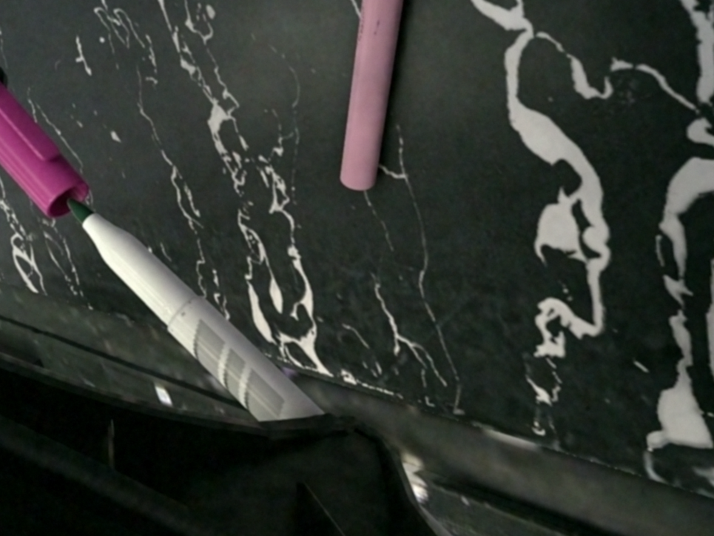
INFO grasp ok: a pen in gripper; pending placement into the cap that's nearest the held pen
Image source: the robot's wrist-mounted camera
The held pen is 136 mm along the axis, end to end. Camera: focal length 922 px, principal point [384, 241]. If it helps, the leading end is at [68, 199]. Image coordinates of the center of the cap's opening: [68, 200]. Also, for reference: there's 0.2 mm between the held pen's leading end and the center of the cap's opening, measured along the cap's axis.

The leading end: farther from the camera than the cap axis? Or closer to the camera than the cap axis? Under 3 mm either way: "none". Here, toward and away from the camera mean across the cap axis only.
none

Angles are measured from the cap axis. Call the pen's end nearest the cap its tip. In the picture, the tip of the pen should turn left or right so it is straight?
right

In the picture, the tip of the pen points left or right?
left

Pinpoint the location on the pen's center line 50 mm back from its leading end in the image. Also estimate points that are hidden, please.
[232, 358]

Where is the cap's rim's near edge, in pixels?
[61, 193]

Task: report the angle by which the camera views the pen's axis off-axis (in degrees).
65°

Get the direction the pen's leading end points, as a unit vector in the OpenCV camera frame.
[-0.73, -0.66, 0.17]

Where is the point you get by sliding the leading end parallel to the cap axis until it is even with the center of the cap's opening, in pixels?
[68, 198]
